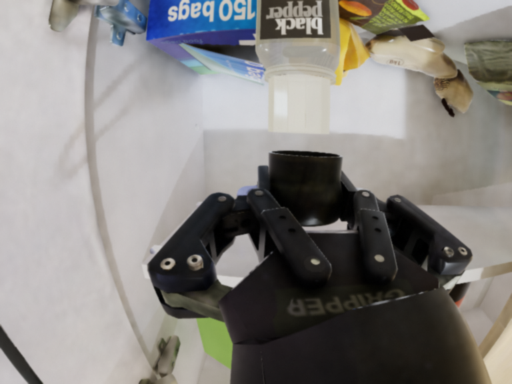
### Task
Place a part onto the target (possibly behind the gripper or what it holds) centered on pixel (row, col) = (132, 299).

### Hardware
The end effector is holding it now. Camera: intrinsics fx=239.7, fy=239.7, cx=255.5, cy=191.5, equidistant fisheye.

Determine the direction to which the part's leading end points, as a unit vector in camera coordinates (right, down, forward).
[0.01, -0.97, -0.24]

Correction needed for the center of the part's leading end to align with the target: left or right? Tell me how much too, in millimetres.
4.9 mm left

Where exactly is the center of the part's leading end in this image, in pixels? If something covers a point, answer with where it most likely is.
[305, 153]

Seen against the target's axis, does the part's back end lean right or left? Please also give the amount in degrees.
0°

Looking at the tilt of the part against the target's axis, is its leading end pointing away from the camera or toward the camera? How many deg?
2° away

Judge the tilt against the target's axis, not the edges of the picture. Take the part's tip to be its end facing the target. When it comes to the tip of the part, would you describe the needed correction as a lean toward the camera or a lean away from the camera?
Toward

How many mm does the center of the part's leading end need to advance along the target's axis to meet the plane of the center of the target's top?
12.4 mm
